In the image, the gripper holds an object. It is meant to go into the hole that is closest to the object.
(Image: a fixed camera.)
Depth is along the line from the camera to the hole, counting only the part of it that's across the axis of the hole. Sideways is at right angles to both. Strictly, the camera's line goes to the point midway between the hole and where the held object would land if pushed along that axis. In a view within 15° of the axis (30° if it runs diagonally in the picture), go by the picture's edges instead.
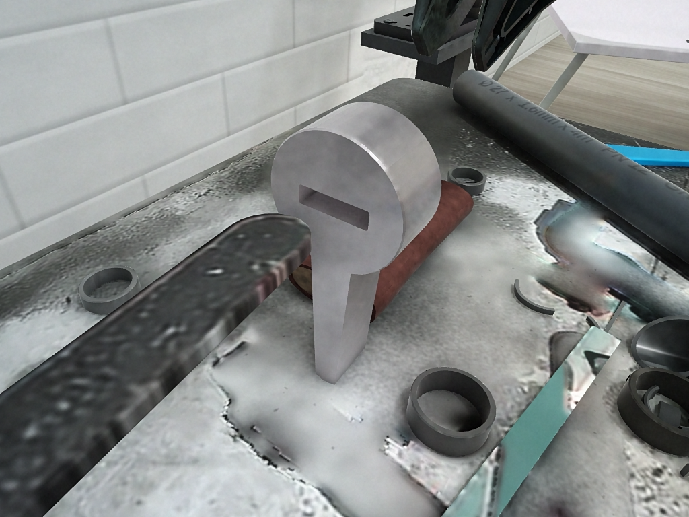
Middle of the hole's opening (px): (332, 207)
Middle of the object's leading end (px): (291, 221)
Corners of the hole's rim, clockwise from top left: (298, 183), (369, 212), (367, 231), (298, 202)
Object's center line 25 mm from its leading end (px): (221, 279)
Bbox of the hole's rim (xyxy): [298, 183, 369, 231]
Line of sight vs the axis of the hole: 45 degrees
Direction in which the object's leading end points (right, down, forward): [0.47, -0.51, 0.72]
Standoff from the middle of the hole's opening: 1.60 cm
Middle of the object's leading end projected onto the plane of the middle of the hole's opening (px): (330, 192)
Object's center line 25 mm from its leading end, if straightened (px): (214, 279)
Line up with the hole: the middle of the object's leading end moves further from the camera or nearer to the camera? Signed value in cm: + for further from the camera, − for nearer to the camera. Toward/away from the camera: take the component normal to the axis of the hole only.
0.24
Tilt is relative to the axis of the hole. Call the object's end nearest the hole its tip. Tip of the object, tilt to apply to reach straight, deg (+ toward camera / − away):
4°
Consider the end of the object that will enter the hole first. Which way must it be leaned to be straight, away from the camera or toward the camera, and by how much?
Toward the camera, 4°
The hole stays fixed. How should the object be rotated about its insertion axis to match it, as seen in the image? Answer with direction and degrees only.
clockwise 6 degrees
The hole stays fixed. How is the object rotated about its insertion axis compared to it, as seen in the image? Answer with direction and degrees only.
counterclockwise 6 degrees
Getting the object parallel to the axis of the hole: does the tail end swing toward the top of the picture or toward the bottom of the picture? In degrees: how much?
2 degrees up
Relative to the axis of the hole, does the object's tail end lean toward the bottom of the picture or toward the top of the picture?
Down
